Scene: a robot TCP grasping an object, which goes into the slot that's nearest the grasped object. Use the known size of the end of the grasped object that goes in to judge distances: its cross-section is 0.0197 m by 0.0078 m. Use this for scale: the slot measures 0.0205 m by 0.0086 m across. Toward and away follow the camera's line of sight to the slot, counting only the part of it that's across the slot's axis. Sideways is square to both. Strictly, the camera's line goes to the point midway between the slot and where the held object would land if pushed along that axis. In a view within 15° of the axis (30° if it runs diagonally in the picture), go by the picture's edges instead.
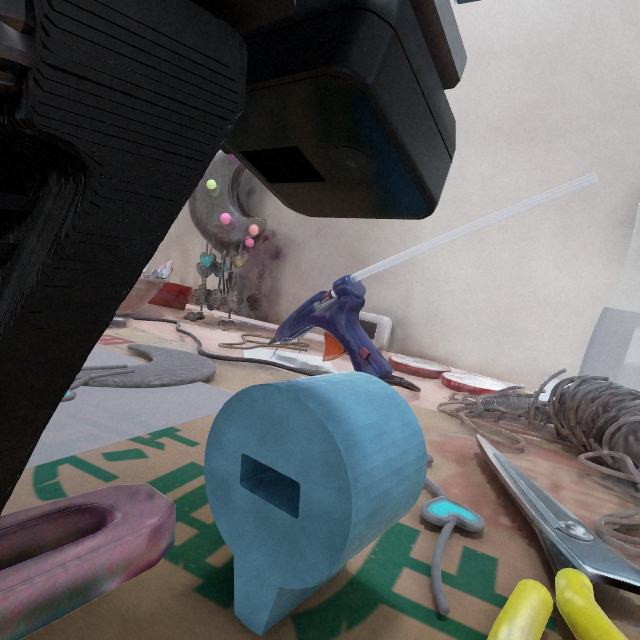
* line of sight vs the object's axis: 60.2°
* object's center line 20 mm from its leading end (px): (49, 554)

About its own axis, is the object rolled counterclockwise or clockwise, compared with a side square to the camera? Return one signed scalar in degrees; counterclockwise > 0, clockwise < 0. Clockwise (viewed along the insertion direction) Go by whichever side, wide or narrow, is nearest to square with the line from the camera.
-35.7
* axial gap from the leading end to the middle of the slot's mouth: 28.0 mm
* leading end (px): (162, 511)

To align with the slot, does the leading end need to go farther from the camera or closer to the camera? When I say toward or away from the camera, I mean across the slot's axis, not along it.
closer

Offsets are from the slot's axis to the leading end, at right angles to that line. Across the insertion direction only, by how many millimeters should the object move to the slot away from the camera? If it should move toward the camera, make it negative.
-1.1 mm
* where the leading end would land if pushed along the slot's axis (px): (261, 472)

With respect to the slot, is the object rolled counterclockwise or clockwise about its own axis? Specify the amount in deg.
counterclockwise, 1.4°

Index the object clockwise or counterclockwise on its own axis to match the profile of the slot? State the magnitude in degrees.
clockwise, 1.4°
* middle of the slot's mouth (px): (268, 484)

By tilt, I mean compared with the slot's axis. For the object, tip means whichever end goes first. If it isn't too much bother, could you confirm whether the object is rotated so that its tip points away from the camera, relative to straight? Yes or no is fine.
No
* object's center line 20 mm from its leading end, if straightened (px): (51, 553)
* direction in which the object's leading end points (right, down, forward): [0.61, -0.01, 0.79]

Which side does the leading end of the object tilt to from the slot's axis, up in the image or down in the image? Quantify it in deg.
0.0°
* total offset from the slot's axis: 3.3 mm
